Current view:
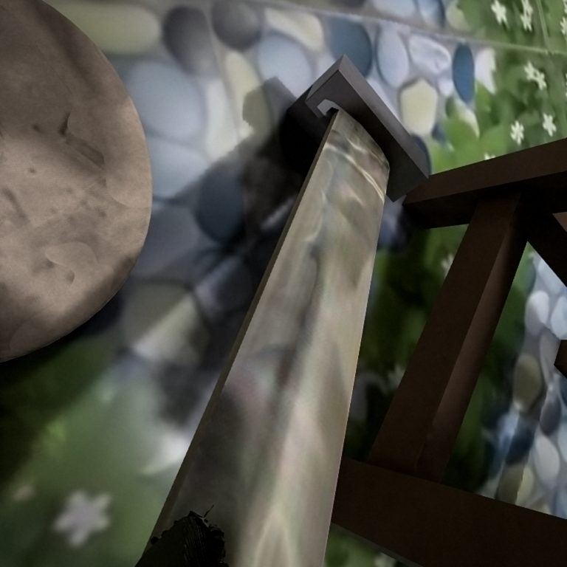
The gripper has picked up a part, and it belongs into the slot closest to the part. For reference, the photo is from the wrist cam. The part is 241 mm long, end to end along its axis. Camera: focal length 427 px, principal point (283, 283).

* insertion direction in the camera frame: [0.20, -0.63, 0.75]
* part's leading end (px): (364, 140)
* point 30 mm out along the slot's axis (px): (354, 159)
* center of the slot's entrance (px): (357, 138)
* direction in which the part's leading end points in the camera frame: [0.25, -0.66, 0.71]
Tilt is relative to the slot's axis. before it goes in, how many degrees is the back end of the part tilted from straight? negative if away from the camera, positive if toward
-3°
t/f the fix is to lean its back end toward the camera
true
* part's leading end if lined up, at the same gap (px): (357, 138)
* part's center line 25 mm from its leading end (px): (359, 160)
